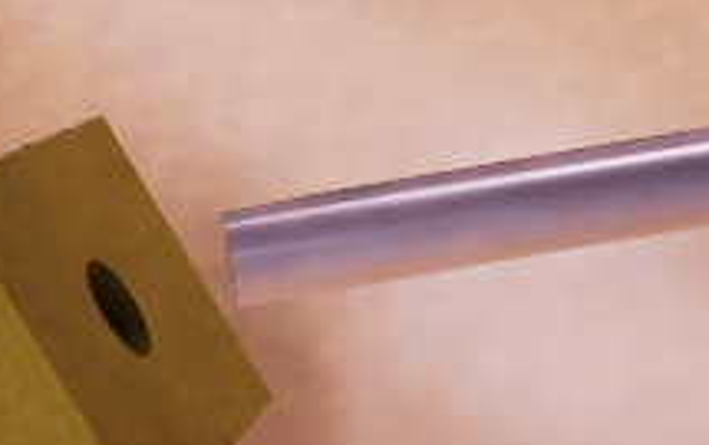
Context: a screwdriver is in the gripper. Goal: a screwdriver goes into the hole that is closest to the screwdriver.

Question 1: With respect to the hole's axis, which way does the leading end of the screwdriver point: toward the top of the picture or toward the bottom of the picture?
up
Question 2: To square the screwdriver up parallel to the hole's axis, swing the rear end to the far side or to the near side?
near side
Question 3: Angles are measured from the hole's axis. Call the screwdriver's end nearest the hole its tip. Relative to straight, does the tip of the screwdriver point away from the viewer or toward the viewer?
toward
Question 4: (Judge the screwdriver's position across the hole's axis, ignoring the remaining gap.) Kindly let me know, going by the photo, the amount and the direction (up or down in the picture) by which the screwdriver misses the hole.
Down, 1.0 mm
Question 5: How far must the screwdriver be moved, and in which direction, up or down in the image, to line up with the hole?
1.0 mm up
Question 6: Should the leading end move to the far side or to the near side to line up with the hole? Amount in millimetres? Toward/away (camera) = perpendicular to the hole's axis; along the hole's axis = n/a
2.8 mm to the far side
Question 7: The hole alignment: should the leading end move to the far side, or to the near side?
far side
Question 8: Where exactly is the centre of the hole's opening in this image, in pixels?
(118, 307)
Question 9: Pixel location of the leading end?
(228, 259)
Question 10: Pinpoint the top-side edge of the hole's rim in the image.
(90, 259)
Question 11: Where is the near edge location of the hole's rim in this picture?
(102, 316)
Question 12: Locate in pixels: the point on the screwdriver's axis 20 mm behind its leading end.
(468, 217)
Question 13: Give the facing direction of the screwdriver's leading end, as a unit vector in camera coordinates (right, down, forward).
[-0.97, 0.18, -0.16]
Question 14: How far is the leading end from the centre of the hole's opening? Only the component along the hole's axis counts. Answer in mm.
11.1 mm
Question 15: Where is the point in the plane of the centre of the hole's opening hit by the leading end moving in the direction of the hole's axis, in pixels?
(115, 324)
